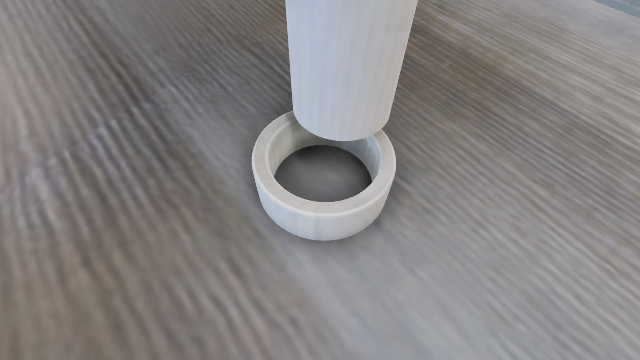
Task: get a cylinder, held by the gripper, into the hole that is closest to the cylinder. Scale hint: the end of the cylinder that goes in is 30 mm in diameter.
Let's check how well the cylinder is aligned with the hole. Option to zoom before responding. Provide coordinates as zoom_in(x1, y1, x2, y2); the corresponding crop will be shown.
zoom_in(190, 0, 510, 320)
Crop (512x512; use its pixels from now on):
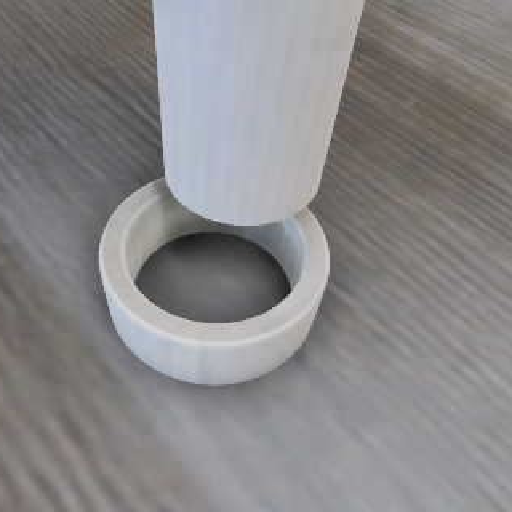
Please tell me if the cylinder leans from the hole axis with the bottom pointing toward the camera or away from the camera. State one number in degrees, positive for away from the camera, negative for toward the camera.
-2
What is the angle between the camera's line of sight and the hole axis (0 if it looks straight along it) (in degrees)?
41
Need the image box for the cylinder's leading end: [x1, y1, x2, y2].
[164, 124, 319, 225]
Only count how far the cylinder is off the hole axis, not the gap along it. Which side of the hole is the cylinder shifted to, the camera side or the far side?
The far side, 15.9 mm.
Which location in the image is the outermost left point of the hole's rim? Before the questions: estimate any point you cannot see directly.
x=122, y=238
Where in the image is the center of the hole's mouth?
x=214, y=244
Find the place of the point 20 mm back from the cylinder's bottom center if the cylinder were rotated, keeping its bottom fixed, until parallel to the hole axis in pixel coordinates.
x=251, y=74
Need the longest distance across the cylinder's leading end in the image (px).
155
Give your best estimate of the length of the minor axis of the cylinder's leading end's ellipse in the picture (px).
101
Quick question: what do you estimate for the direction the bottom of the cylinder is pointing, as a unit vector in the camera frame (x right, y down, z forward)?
[-0.02, 0.60, 0.80]
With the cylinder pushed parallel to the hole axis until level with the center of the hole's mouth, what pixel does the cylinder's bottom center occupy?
x=240, y=185
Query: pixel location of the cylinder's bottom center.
x=242, y=170
